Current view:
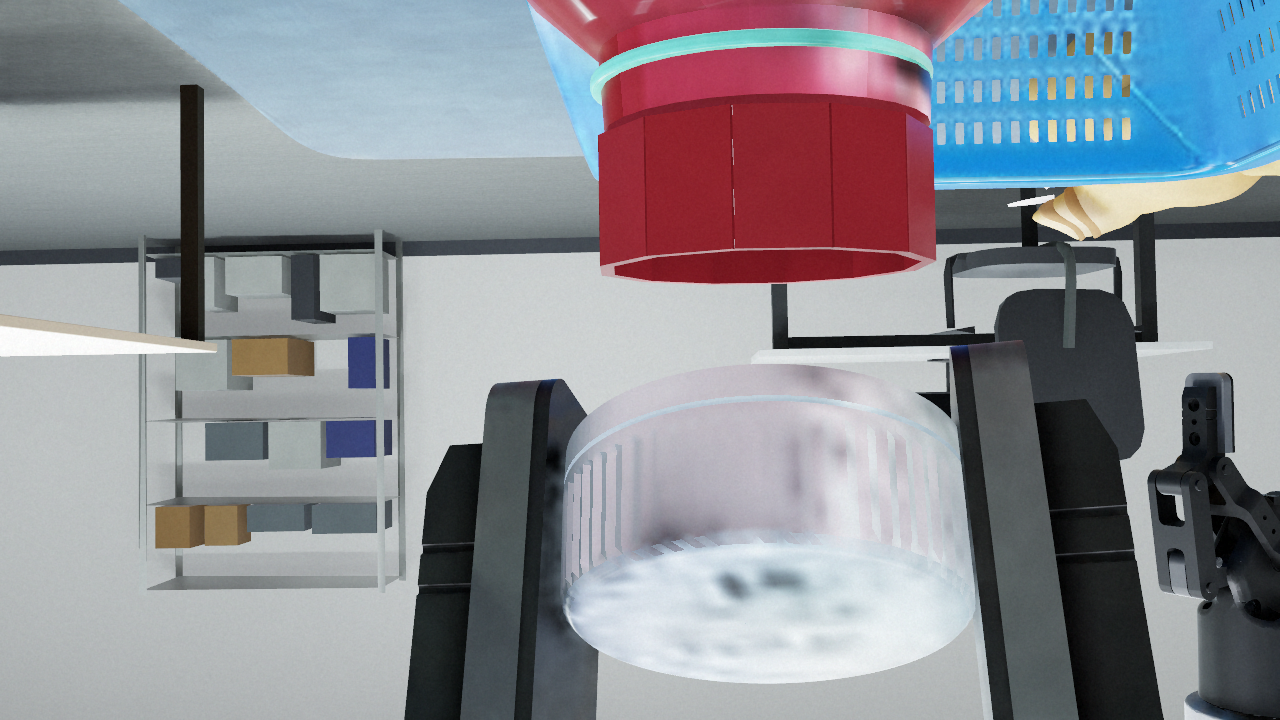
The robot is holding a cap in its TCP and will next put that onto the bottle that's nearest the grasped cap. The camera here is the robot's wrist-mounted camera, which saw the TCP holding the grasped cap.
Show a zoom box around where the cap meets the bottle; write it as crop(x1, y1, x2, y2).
crop(280, 50, 950, 720)
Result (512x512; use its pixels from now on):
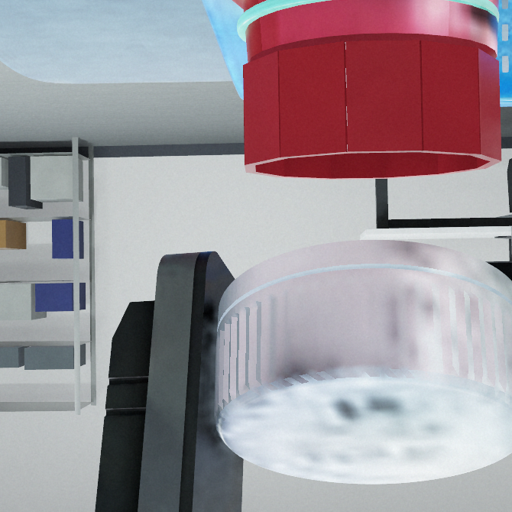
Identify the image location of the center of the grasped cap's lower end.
(368, 318)
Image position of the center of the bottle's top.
(369, 166)
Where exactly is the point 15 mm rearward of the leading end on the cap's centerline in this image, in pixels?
(371, 425)
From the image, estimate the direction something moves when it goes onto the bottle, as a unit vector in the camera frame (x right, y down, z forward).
[-0.02, -1.00, 0.04]
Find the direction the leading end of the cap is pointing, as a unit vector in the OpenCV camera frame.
[0.03, -0.85, 0.52]
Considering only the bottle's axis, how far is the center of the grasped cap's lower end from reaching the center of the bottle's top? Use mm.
20.2 mm
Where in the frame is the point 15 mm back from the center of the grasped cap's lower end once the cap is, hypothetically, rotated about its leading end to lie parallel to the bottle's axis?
(371, 431)
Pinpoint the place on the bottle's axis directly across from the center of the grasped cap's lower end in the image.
(372, 317)
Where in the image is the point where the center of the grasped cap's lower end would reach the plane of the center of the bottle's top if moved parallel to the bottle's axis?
(365, 166)
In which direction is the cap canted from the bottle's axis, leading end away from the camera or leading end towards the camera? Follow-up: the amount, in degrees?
away, 29 degrees
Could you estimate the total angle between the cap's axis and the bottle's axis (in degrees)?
29 degrees
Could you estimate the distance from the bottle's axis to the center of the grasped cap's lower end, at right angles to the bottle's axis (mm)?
0.6 mm
